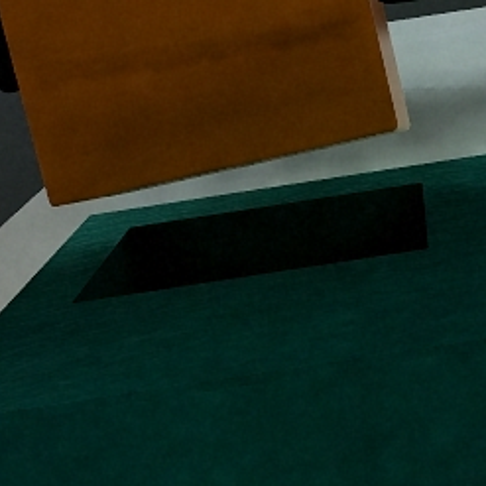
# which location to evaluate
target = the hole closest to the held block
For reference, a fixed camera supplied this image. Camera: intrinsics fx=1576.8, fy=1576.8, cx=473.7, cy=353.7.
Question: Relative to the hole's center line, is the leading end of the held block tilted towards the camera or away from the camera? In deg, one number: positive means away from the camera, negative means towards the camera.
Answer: -9

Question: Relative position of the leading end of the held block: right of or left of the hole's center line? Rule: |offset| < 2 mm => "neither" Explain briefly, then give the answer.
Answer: Leading end at (248, 165), hole at (264, 236)
Gap along the axis ≈ 9.3 mm
Pushed straight in, it lands at (262, 237)
Its miss has a component of 2.3 px left
Scale that way ≈ 8.01 px/mm
Offset = 2.3 / 8.01 = 0.3 mm
Final answer: neither

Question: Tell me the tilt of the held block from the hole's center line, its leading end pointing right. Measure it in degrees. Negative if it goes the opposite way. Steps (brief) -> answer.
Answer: Leading end at (248, 165)
20 mm back along its center line: (209, 4)
If it were straight, that would be at (217, 2)
The difference has a component of 8.0 px left
At about 8.32 px/mm, that's 8.0 / 8.32 = 1.0 mm
Its tail end leans asin(1.0 / 20) = 3° that way, so its leading end points right
Final answer: 3

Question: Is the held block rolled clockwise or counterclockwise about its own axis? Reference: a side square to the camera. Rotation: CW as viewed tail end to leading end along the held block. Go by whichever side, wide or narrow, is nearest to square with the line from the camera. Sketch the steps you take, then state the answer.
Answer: Across its leading end, its midline runs from (91, 200) to (406, 129)
Square to the camera, that would run from (87, 201) to (406, 130)
So it's rolled about 8° clockwise
Final answer: Clockwise

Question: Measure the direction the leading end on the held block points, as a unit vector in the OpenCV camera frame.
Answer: [0.22, 0.97, 0.14]
